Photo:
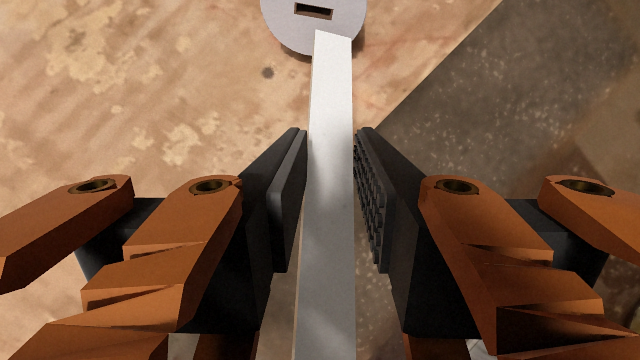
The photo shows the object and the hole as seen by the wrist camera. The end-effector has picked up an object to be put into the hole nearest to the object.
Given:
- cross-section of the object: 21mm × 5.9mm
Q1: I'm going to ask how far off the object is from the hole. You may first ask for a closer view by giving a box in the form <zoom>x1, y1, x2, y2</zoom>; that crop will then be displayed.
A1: <zoom>220, 0, 440, 220</zoom>
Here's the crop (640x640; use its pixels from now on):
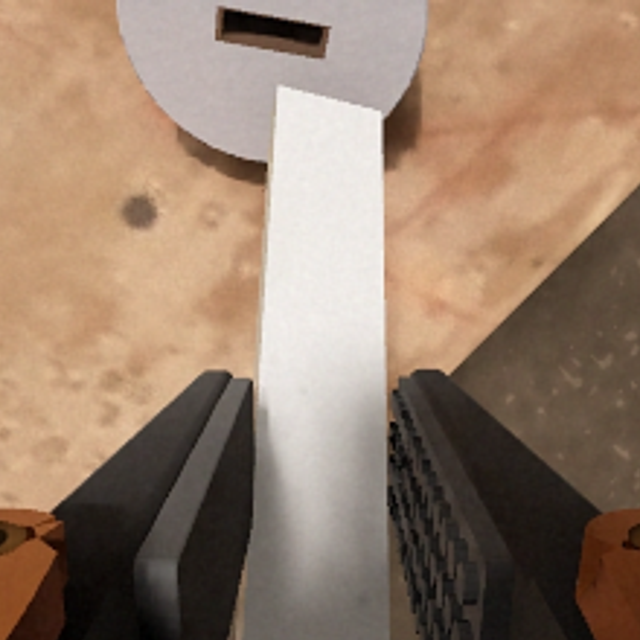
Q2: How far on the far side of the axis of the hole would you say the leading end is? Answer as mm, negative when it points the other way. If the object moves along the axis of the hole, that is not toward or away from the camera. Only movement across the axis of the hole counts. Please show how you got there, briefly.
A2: Leading end at (326, 111), hole at (272, 33)
Gap along the axis ≈ 26.8 mm
Pushed straight in, it lands at (329, 25)
Its miss has a component of 12.5 px nearer to the camera
Scale that way ≈ 4.71 px/mm
Offset = 12.5 / 4.71 = 2.7 mm
=> -2.7
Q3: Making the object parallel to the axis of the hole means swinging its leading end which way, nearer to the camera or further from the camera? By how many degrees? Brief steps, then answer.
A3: Leading end at (326, 111)
50 mm back along its center line: (320, 315)
If it were straight, that would be at (318, 311)
The difference has a component of 3.5 px further from the camera
At about 3.92 px/mm, that's 3.5 / 3.92 = 0.9 mm
Its tail end leans asin(0.9 / 50) = 1° that way, so its leading end points nearer to the camera
=> 1° further
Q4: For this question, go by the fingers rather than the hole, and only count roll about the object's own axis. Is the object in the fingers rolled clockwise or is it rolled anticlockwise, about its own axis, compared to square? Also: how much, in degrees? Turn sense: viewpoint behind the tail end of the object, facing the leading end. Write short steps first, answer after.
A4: Across its leading end, its midline runs from (274, 98) to (376, 124)
Square in the fingers, that would run from (273, 111) to (379, 111)
So it's rolled about 16° clockwise
=> 16° clockwise
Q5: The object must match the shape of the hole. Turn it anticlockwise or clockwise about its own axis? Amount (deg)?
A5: 5° anticlockwise
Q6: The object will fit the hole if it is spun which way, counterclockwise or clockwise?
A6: counterclockwise
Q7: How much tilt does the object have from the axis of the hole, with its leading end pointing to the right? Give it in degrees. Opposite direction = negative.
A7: -1
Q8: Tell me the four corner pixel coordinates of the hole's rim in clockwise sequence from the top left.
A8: (222, 8), (324, 27), (318, 57), (220, 39)
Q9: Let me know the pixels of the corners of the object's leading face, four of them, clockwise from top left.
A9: (278, 85), (381, 111), (371, 136), (271, 111)
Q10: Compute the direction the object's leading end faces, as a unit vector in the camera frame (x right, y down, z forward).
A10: [0.04, -0.92, 0.40]
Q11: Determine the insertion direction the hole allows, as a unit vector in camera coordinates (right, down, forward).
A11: [0.05, -0.91, 0.42]
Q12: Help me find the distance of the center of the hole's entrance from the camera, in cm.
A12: 19.4 cm
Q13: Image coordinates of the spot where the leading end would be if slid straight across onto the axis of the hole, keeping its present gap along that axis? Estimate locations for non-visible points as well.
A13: (264, 118)
